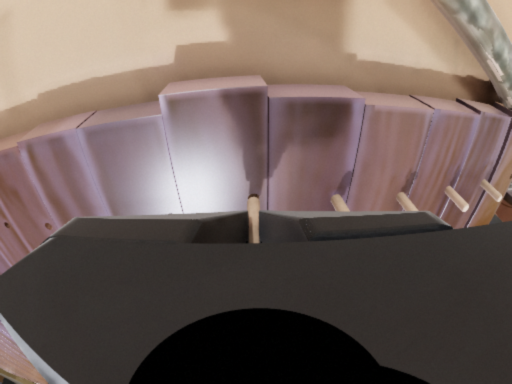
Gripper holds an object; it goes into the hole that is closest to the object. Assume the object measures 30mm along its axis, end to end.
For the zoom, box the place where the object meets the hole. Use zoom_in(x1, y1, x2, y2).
zoom_in(220, 150, 320, 250)
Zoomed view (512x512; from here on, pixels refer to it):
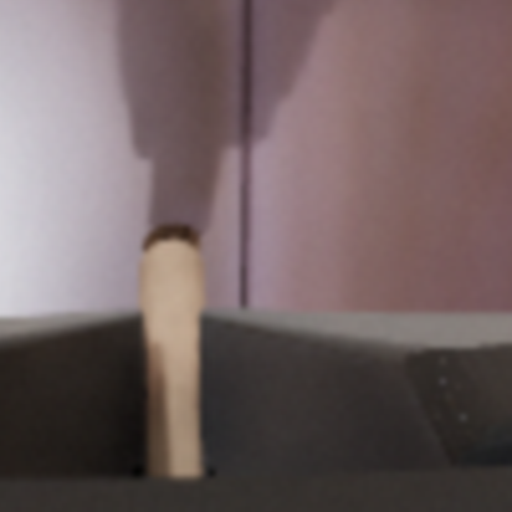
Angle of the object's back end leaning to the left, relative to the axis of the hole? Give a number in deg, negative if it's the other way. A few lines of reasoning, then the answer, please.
Leading end at [171, 259]
20 mm back along its center line: [173, 439]
If it were straight, that would be at [199, 421]
The difference has a component of 28.3 px to the left
At about 13.19 px/mm, that's 28.3 / 13.19 = 2.1 mm
Its back end leans asin(2.1 / 20) = 6° that way, so its leading end points to the right
=> 6
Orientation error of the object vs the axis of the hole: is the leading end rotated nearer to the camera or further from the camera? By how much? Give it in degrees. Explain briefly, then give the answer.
Leading end at [171, 259]
20 mm back along its center line: [173, 439]
If it were straight, that would be at [199, 421]
The difference has a component of 15.2 px further from the camera
At about 9.15 px/mm, that's 15.2 / 9.15 = 1.7 mm
Its back end leans asin(1.7 / 20) = 5° that way, so its leading end points nearer to the camera
=> nearer, 5°
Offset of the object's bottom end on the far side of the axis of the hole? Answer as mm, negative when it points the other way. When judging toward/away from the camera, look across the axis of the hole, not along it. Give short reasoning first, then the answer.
Leading end at [171, 259], hole at [172, 247]
Gap along the axis ≈ 2.4 mm
Pushed straight in, it lands at [168, 242]
Its miss has a component of 5.5 px nearer to the camera
Scale that way ≈ 8.93 px/mm
Offset = 5.5 / 8.93 = 0.6 mm
=> -0.6
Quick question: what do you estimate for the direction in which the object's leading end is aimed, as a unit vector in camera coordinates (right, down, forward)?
[-0.02, -0.66, 0.75]
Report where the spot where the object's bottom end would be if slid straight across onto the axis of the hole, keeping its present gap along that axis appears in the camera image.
[175, 264]
